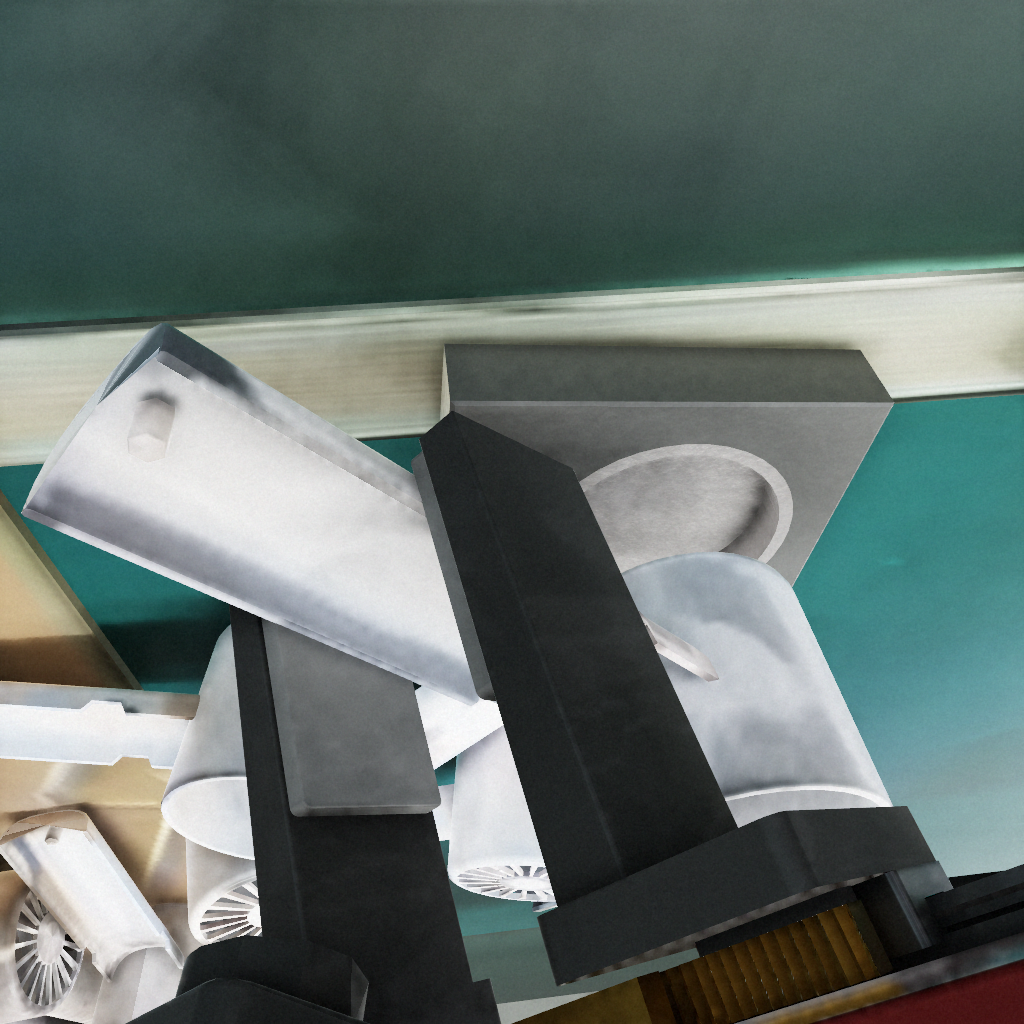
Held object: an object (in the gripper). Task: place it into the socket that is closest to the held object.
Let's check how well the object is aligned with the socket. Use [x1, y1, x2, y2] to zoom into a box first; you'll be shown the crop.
[360, 310, 960, 910]
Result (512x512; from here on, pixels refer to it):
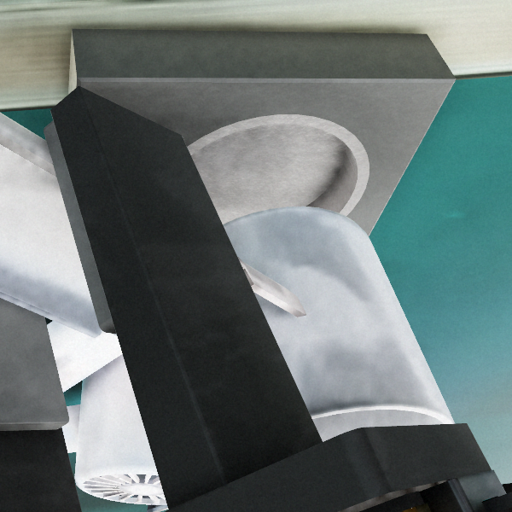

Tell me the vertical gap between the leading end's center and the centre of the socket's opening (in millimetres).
28.1 mm

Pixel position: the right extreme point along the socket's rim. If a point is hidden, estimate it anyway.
(357, 167)

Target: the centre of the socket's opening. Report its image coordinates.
(258, 196)

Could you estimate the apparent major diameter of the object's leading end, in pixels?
203 px

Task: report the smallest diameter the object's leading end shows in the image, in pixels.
112 px

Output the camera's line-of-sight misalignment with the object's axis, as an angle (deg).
57°

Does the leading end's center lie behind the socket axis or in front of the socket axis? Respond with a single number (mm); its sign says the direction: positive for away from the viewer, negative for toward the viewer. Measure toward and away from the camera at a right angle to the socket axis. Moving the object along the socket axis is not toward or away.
-3.6

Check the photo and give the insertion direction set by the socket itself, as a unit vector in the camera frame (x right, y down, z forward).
[-0.12, -0.73, 0.67]

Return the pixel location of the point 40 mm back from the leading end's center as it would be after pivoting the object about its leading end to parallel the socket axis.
(310, 409)

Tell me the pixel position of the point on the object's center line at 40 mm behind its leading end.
(310, 407)

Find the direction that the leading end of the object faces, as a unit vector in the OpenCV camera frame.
[-0.12, -0.72, 0.68]
